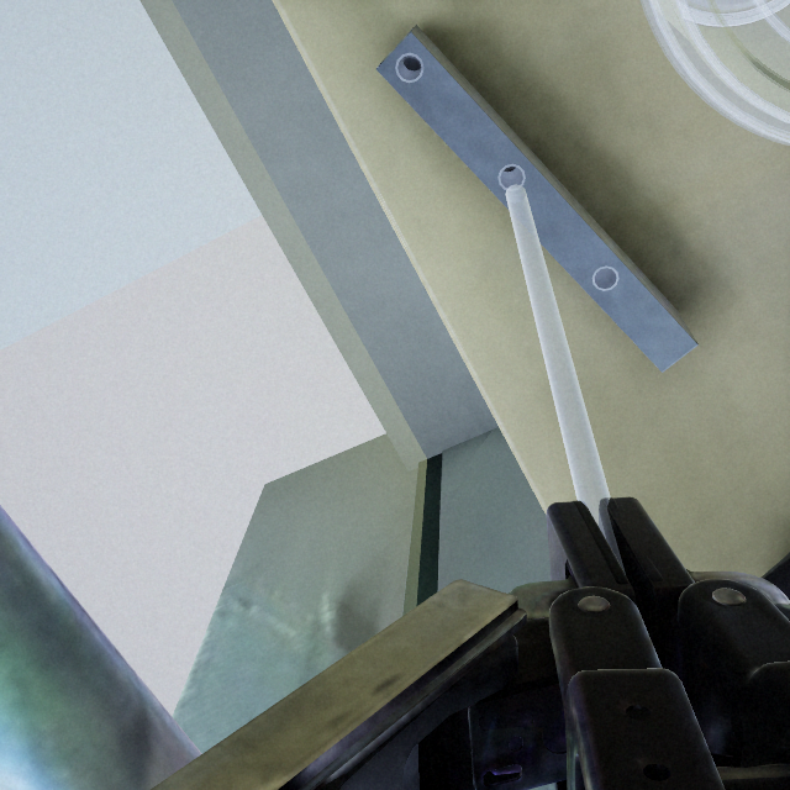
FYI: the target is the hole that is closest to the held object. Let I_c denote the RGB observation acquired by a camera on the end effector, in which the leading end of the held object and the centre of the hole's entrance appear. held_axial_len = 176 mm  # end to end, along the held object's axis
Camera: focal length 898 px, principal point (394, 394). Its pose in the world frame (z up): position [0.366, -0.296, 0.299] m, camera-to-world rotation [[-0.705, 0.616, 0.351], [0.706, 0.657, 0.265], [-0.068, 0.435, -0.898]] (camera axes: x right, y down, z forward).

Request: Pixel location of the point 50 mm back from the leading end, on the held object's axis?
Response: (538, 282)
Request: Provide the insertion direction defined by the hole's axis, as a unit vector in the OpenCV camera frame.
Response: [0.07, -0.43, 0.90]
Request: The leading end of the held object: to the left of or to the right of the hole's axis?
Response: Right
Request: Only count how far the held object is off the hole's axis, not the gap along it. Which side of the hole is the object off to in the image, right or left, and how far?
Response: Right, 1.0 mm
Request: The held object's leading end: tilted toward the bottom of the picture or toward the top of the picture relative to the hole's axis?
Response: Up
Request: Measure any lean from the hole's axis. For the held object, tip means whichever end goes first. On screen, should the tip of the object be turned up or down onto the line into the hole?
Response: down
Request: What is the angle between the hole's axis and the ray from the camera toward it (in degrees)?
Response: 13°
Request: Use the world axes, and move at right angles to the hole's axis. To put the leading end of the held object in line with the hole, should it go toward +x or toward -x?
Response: -x
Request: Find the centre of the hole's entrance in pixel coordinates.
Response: (511, 177)
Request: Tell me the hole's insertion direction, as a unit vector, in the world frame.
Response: [0.00, 0.00, -1.00]
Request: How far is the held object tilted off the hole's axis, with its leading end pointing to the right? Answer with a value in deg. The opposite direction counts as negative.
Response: -4
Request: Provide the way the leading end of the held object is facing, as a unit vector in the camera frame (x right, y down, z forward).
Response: [-0.01, -0.62, 0.79]
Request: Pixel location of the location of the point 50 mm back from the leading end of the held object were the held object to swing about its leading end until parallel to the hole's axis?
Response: (526, 242)
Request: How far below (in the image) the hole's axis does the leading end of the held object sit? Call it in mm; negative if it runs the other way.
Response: 3.4
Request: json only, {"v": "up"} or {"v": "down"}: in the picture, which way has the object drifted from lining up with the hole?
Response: {"v": "down"}
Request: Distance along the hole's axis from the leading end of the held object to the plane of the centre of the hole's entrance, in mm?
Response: Hard to tell when looking along the axis: probably 0 to 17 mm. A look from the side would settle it.
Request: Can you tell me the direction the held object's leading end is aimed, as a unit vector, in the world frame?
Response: [-0.10, -0.20, -0.97]
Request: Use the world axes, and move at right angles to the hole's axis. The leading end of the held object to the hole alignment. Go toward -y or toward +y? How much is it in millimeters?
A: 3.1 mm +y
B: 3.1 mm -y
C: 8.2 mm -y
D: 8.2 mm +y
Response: B
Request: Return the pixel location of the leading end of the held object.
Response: (515, 193)
